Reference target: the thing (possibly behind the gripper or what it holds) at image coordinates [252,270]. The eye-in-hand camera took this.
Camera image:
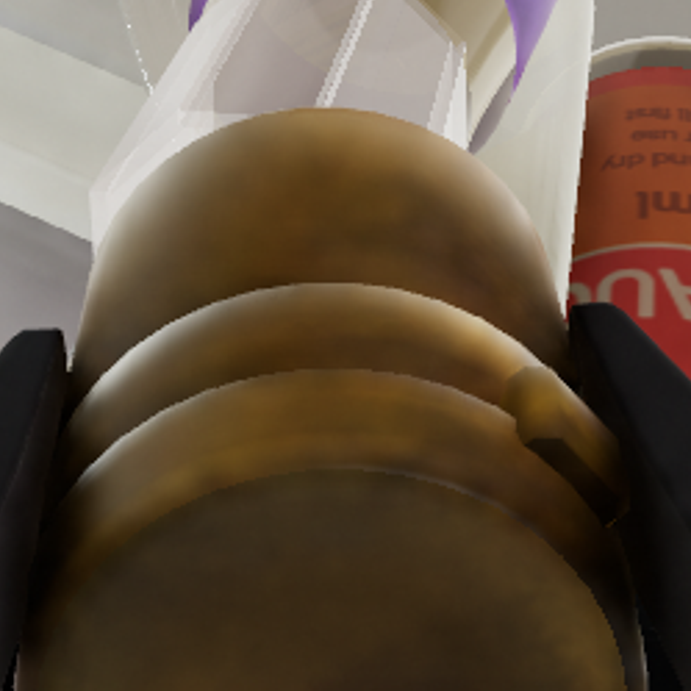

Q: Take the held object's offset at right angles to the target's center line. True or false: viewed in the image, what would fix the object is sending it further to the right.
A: False
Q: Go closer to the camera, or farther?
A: Farther.
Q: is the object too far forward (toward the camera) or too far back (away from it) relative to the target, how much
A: too far forward, 4.7 mm
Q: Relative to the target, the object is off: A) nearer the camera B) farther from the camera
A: A
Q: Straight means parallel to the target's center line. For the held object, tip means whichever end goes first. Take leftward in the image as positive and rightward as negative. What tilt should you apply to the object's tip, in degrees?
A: -13°
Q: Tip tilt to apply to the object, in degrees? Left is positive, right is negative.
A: -13°
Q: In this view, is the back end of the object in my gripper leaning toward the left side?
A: No
